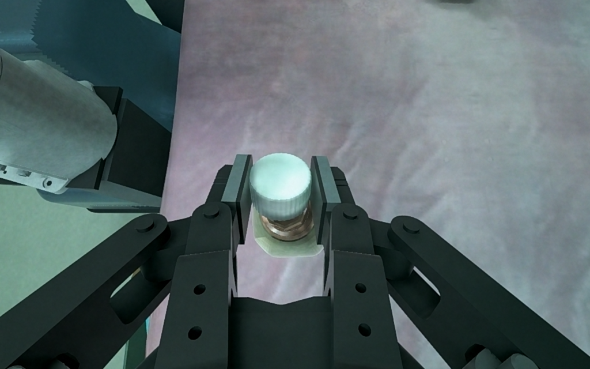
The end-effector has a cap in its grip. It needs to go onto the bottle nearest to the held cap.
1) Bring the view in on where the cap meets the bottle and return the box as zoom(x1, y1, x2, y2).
zoom(210, 160, 310, 260)
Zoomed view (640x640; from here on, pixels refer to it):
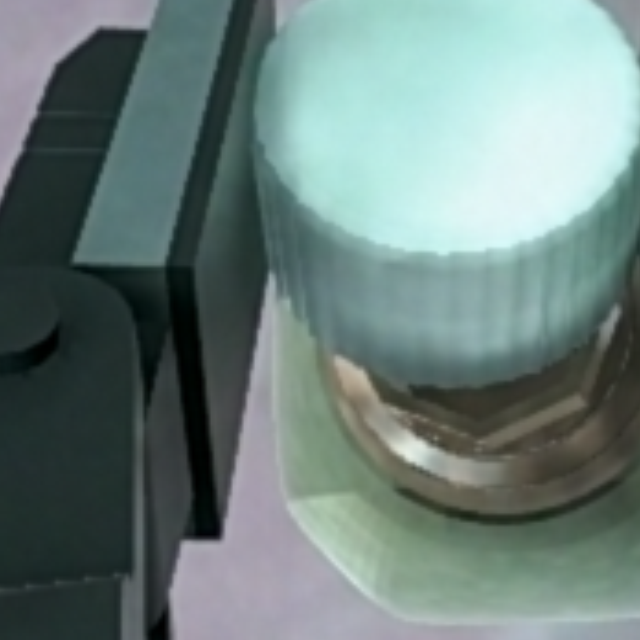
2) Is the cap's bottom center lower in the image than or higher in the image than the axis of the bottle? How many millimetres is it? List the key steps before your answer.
Bottom at (453, 226), bottle at (475, 297)
Gap along the axis ≈ 14.2 mm
Pushed straight on, it lands at (475, 258)
Its miss has a component of 39.6 px toward the top of the picture
Scale that way ≈ 11.68 px/mm
Offset = 39.6 / 11.68 = 3.4 mm
Final answer: Higher, 3.4 mm
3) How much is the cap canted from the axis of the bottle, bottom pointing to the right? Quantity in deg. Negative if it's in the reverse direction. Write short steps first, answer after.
Bottom at (453, 226)
10 mm back along its center line: (452, 145)
If it were straight, that would be at (436, 200)
The difference has a component of 13.4 px to the right
At about 13.85 px/mm, that's 13.4 / 13.85 = 1.0 mm
Its top leans asin(1.0 / 10) = 6° that way, so its bottom points to the left
Final answer: -6
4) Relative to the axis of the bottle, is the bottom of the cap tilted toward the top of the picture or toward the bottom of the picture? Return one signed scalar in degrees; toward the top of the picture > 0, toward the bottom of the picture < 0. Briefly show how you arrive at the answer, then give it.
Bottom at (453, 226)
10 mm back along its center line: (452, 145)
If it were straight, that would be at (436, 200)
The difference has a component of 57.7 px toward the top of the picture
At about 13.69 px/mm, that's 57.7 / 13.69 = 4.2 mm
Its top leans asin(4.2 / 10) = 25° that way, so its bottom points toward the bottom of the picture
Final answer: -25
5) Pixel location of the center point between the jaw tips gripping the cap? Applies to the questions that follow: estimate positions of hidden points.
(459, 121)
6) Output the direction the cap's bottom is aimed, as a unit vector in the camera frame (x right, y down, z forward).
[-0.03, 0.62, 0.79]
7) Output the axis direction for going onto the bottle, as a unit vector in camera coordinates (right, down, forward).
[0.07, 0.23, 0.97]
